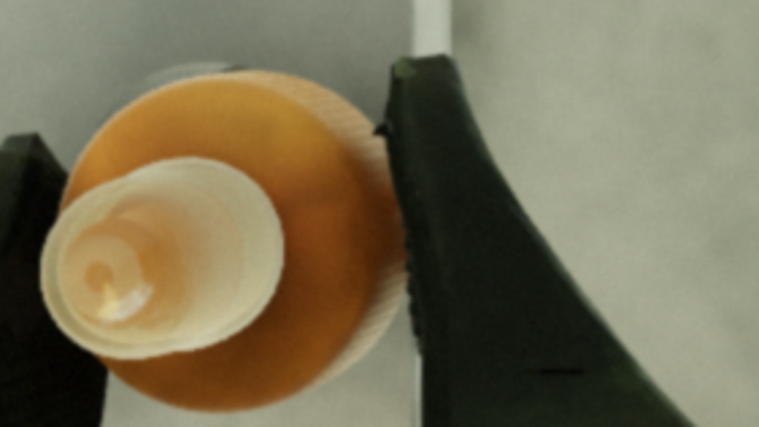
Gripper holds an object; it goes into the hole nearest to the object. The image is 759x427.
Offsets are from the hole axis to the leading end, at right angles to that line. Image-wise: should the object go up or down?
Up
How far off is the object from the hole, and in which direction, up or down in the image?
1 mm down
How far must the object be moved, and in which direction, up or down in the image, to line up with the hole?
1 mm up
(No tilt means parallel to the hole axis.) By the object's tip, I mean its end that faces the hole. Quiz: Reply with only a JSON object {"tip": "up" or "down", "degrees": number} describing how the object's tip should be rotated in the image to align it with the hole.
{"tip": "up", "degrees": 5}
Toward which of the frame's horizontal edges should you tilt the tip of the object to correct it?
Toward the top edge
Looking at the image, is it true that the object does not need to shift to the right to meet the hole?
Yes
